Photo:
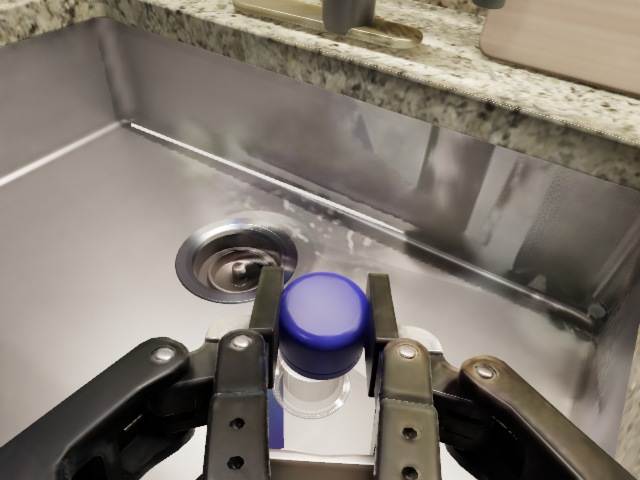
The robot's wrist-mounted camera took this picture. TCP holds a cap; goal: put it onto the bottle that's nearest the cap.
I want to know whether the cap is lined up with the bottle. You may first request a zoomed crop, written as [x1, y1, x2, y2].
[260, 280, 420, 440]
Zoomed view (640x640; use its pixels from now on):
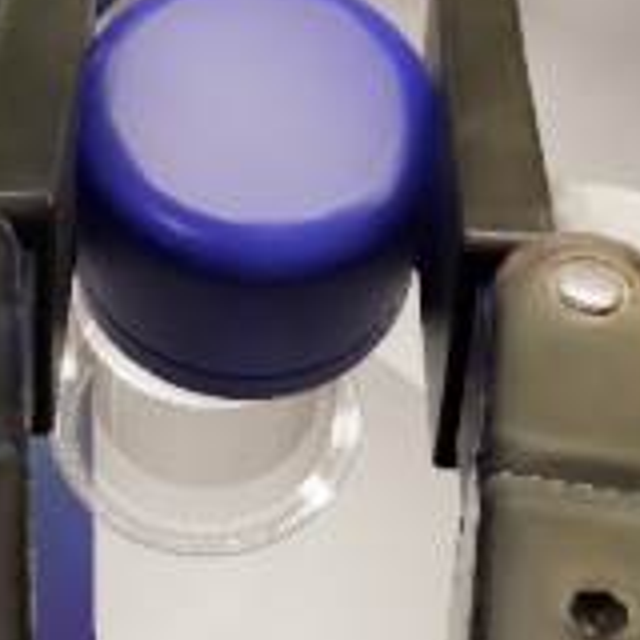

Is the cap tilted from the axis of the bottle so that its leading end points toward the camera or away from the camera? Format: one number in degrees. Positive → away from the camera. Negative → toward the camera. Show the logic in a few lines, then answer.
Leading end at x=243, y=243
20 mm back along its center line: x=255, y=111
If it were straight, that would be at x=253, y=96
The difference has a component of 15.0 px toward the camera
At about 9.74 px/mm, that's 15.0 / 9.74 = 1.5 mm
Its upper end leans asin(1.5 / 20) = 4° that way, so its leading end points away from the camera
=> 4

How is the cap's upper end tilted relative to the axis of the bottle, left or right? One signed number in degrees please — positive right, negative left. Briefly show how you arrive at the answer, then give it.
Leading end at x=243, y=243
20 mm back along its center line: x=255, y=111
If it were straight, that would be at x=253, y=96
The difference has a component of 2.8 px right
At about 12.5 px/mm, that's 2.8 / 12.5 = 0.2 mm
Its upper end leans asin(0.2 / 20) = 1° that way, so its leading end points left
=> 1

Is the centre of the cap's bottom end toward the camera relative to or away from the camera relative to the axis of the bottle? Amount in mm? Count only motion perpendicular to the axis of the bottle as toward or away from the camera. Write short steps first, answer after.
Leading end at x=243, y=243, bottle at x=213, y=282
Gap along the axis ≈ 6.6 mm
Pushed straight on, it lands at x=240, y=286
Its miss has a component of 2.3 px toward the camera
Scale that way ≈ 9.46 px/mm
Offset = 2.3 / 9.46 = 0.2 mm
=> toward, 0.2 mm

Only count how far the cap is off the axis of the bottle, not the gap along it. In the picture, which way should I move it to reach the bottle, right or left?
left

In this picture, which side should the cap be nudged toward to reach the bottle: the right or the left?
It should be nudged toward the left.

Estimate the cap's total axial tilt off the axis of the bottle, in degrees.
4°
